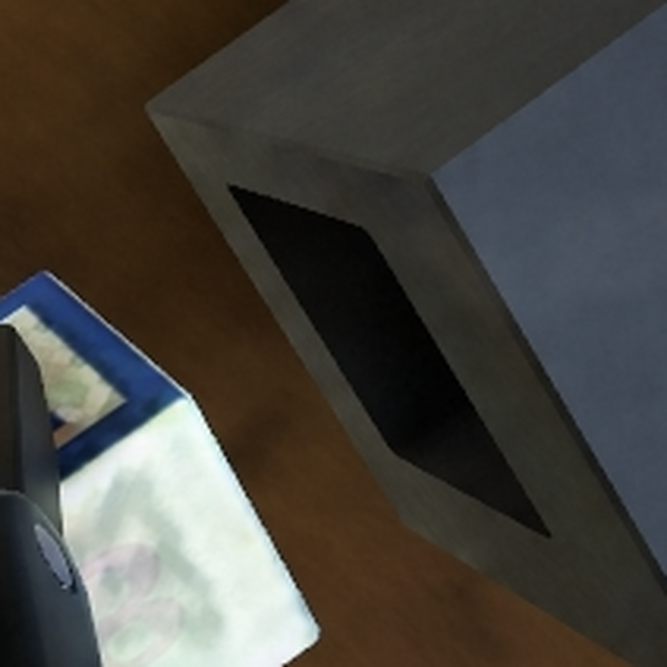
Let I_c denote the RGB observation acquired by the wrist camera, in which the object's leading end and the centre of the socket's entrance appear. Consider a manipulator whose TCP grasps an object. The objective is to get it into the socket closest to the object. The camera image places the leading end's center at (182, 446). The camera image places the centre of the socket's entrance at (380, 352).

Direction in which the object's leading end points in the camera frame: [0.81, -0.57, 0.13]
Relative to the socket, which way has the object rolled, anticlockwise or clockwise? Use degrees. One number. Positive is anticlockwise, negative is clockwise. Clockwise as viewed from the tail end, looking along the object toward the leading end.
-14
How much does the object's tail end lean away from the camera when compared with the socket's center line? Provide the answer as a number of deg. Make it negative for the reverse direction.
-1
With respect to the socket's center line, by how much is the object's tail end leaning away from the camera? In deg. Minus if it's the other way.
-1
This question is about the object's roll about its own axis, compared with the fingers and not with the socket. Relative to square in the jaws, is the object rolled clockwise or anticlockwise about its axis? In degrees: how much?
Clockwise, 10°
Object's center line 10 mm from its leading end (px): (92, 510)
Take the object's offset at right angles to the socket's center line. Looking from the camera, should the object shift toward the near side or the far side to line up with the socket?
Far side
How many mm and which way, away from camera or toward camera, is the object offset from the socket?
10.0 mm toward the camera.
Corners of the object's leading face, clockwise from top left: (43, 263), (192, 392), (328, 639), (173, 490)
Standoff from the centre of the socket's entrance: 22.2 mm
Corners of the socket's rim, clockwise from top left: (223, 181), (366, 228), (556, 543), (392, 453)
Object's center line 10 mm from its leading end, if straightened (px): (92, 512)
